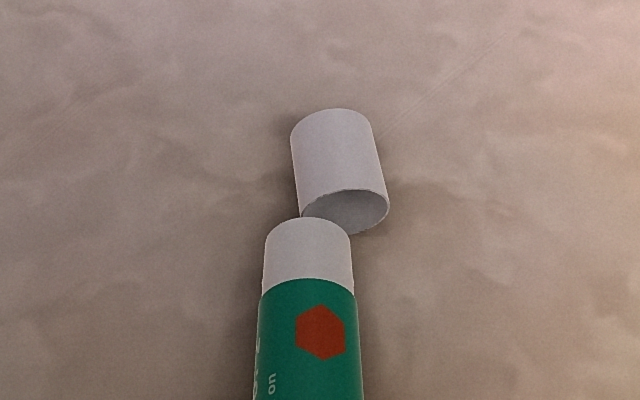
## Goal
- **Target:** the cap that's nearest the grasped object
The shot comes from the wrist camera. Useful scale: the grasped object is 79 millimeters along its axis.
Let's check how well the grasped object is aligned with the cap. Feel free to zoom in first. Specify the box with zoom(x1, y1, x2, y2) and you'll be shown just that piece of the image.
zoom(140, 30, 510, 400)
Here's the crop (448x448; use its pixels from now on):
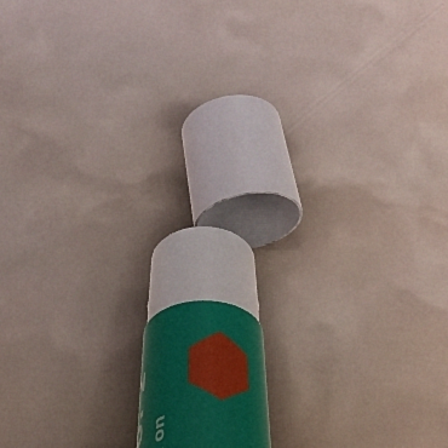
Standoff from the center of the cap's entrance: 6 mm
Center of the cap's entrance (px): (248, 222)
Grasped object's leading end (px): (203, 260)
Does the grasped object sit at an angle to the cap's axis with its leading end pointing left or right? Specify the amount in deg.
Right, 6 degrees
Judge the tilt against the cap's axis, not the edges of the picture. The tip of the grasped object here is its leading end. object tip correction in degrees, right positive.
-6
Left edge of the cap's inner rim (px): (197, 230)
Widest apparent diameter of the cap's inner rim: 104 px
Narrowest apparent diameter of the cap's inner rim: 53 px
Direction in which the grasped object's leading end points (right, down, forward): [-0.02, -0.71, 0.70]
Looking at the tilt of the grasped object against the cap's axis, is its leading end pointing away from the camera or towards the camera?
Away
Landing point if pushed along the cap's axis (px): (199, 232)
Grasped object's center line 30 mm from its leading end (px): (203, 416)
